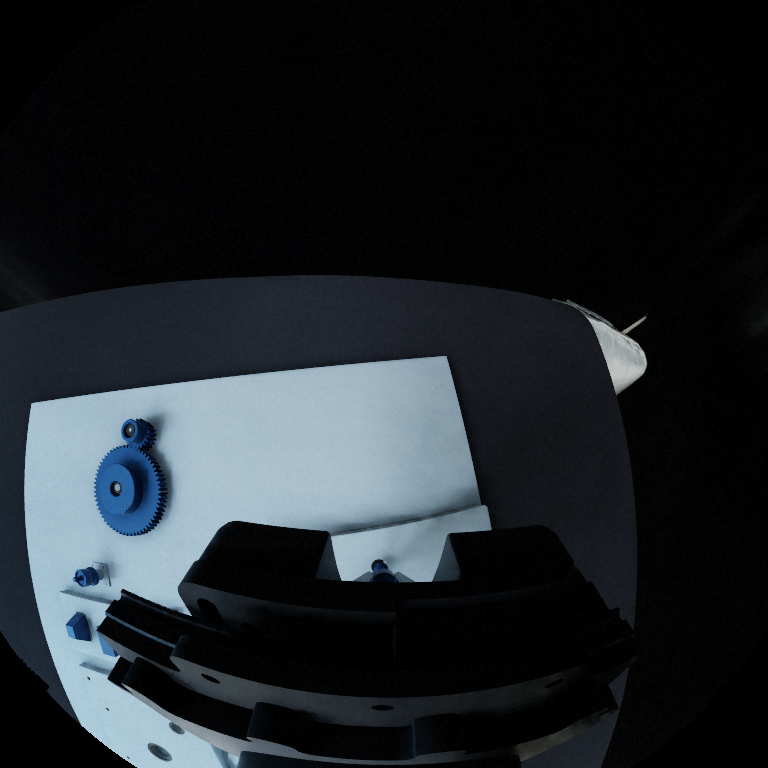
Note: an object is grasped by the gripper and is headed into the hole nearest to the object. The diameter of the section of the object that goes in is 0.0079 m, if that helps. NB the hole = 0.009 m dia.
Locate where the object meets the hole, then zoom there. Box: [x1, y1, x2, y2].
[330, 520, 430, 620]
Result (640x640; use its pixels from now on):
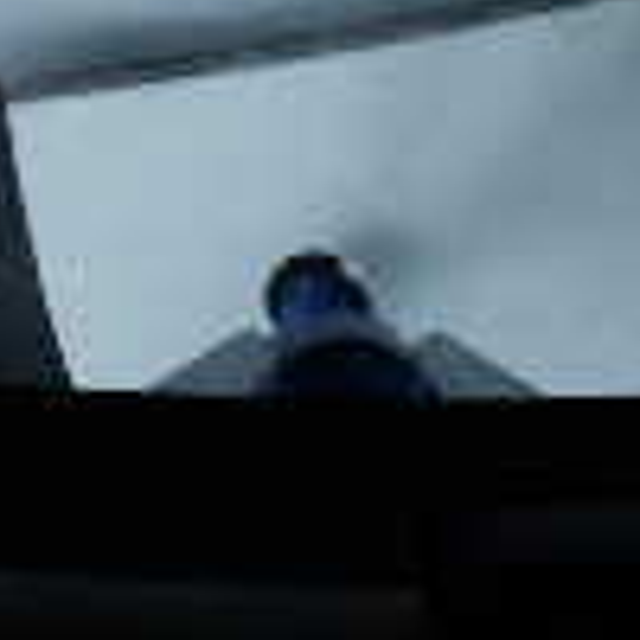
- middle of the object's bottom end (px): [326, 311]
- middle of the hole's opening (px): [315, 297]
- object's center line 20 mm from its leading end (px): [339, 379]
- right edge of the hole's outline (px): [364, 296]
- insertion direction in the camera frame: [-0.15, 0.37, 0.92]
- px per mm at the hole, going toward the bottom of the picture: 10.2
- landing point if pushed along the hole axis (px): [317, 299]

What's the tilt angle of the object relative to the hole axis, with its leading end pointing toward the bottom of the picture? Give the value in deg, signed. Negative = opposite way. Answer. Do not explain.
-5

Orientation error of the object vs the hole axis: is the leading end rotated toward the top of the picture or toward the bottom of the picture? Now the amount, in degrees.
up, 5 degrees

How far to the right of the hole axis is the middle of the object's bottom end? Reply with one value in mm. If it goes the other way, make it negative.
+0.2

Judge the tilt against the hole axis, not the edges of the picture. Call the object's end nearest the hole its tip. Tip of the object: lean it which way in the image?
Left
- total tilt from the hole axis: 7 degrees
